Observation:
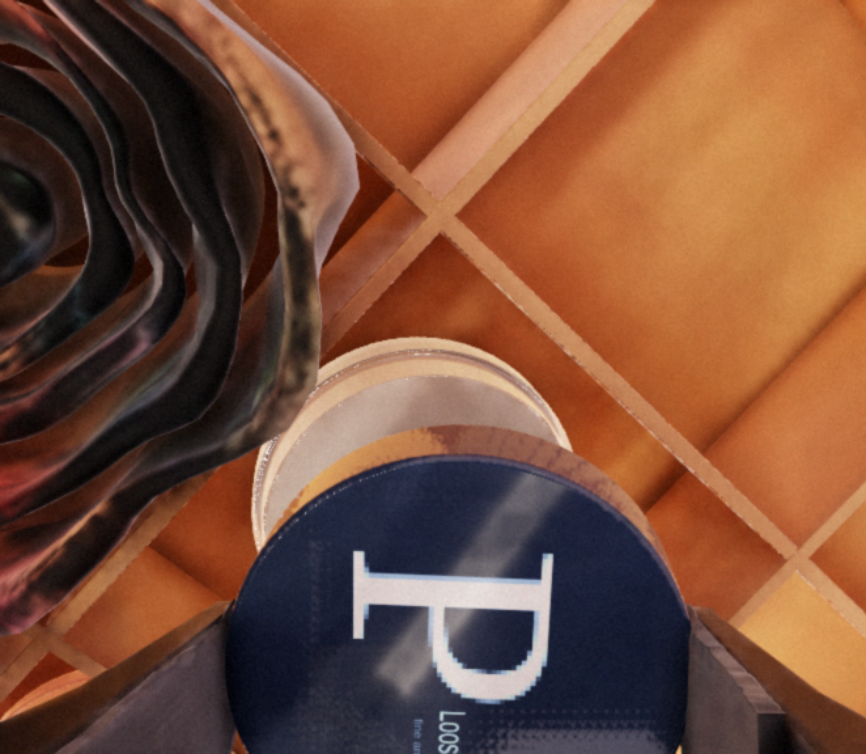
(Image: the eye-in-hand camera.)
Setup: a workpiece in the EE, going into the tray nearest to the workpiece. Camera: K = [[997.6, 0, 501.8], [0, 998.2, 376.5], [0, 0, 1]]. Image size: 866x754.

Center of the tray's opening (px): (449, 597)
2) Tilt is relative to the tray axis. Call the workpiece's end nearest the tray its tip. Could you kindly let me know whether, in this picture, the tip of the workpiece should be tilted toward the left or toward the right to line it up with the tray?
The tip should be tilted toward the left.
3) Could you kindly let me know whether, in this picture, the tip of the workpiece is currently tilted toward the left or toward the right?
The tip is tilted toward the right.
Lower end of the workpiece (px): (464, 629)
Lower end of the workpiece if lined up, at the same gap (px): (457, 623)
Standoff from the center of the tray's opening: 8.0 mm
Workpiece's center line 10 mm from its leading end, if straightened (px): (476, 665)
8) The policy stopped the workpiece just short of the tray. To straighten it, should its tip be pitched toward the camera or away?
Its tip should be pitched toward the camera.
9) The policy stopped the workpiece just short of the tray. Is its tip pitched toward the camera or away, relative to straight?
Its tip is pitched away from the camera.
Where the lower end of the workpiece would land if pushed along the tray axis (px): (455, 604)
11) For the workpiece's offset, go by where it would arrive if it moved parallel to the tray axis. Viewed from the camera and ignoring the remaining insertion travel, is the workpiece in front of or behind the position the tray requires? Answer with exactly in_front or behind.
behind
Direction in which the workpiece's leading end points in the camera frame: [0.01, -0.24, 0.97]
